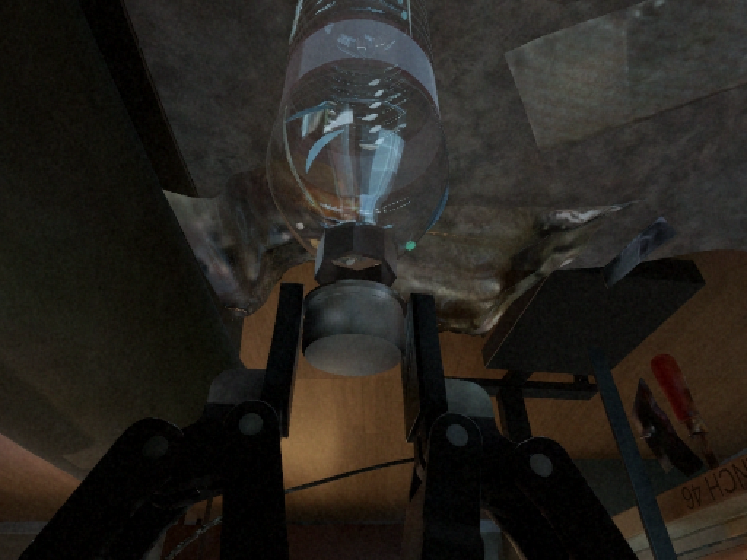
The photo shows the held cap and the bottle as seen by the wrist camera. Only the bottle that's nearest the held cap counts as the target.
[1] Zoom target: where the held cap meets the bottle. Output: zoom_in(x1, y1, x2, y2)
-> zoom_in(270, 190, 440, 360)
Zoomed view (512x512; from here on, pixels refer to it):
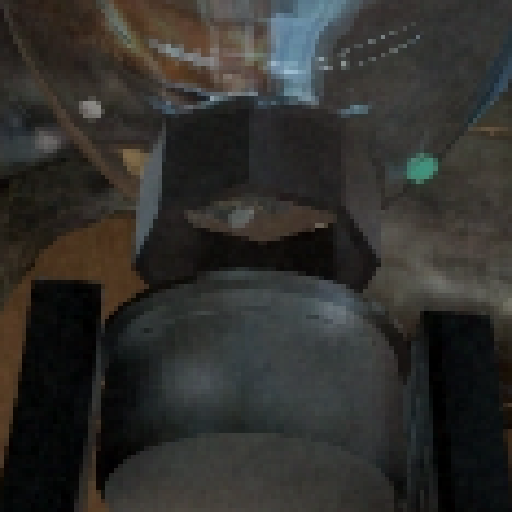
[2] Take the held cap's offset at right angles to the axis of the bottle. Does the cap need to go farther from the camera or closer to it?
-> Closer to the camera, by 4.3 mm.
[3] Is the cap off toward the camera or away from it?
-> away
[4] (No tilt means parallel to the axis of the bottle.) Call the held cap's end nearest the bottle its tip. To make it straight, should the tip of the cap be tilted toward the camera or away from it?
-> The tip should be tilted 4.0° away from the camera.
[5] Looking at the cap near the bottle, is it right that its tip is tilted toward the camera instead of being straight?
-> Yes
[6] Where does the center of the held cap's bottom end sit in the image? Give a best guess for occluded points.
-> (254, 355)
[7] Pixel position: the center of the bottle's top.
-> (256, 265)
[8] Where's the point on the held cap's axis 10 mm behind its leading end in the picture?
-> (251, 446)
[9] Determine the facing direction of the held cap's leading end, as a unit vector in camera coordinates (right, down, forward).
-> [0.01, -0.83, 0.56]
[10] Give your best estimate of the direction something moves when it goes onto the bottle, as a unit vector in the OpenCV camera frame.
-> [0.00, -0.79, 0.62]
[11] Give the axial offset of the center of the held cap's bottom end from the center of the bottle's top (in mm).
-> 7.7
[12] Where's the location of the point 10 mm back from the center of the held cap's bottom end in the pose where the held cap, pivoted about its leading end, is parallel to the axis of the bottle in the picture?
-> (252, 443)
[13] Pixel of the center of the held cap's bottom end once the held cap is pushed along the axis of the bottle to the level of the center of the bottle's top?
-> (256, 292)
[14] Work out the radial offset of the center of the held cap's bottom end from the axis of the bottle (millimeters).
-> 4.3
